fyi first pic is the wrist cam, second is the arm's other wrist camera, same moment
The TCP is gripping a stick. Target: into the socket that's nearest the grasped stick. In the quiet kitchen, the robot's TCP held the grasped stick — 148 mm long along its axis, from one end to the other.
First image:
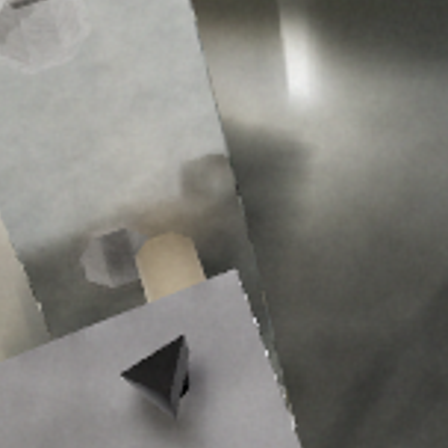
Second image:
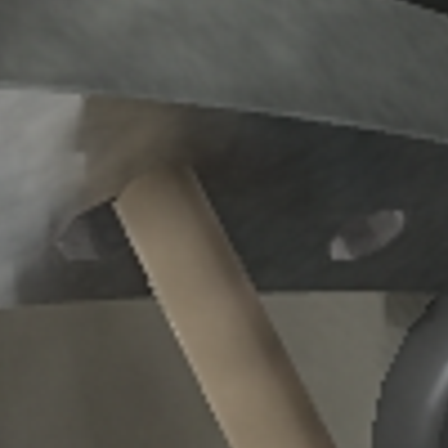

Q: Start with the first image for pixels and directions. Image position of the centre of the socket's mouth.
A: [118, 258]
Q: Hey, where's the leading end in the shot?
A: [165, 256]
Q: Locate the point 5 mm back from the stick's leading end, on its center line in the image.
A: [172, 276]
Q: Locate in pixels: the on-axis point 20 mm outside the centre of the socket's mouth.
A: [141, 343]
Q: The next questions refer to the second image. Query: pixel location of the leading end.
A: [155, 193]
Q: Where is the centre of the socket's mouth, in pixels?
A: [107, 228]
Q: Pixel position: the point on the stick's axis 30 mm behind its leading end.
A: [255, 392]
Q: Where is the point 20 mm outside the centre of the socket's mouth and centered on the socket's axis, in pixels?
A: [168, 355]
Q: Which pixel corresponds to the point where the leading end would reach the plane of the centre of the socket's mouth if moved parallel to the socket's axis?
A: [152, 188]
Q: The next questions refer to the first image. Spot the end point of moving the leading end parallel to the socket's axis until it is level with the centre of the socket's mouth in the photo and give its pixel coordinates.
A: [164, 252]
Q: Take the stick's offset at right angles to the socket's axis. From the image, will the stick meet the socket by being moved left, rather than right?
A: Yes
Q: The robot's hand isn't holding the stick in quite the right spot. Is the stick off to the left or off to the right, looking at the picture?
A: It's off to the right.
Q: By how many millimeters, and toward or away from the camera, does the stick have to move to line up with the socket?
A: 1.9 mm toward the camera.
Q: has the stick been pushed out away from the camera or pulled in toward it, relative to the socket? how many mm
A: pushed out away from the camera, 1.9 mm
